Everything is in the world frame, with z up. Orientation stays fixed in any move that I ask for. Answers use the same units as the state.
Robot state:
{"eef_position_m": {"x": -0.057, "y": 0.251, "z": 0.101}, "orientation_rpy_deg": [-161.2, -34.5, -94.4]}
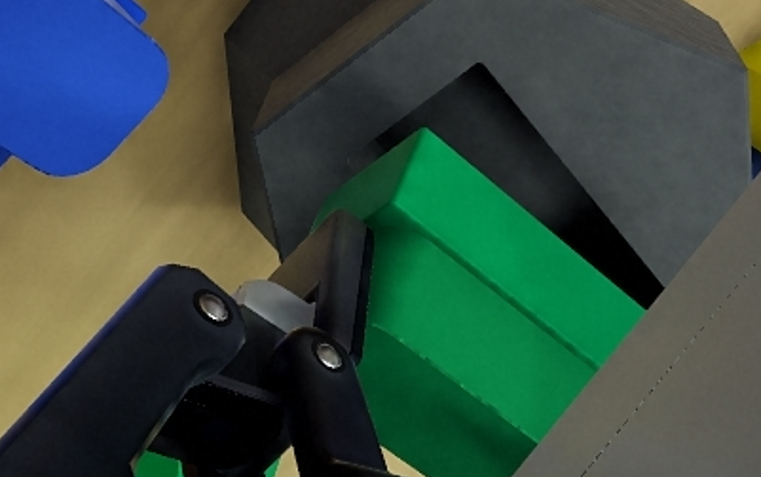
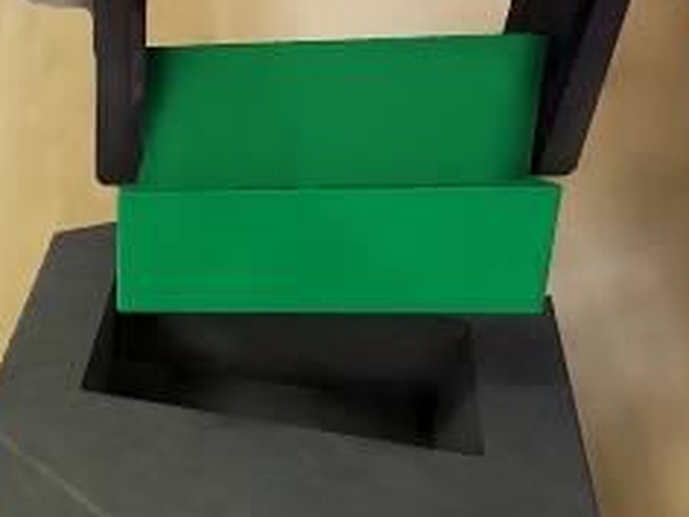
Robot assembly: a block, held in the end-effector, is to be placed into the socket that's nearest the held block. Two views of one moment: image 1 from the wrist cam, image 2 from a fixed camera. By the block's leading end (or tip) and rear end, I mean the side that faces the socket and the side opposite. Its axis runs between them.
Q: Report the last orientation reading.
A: [-161.2, -34.5, -94.4]
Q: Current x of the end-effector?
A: -0.057
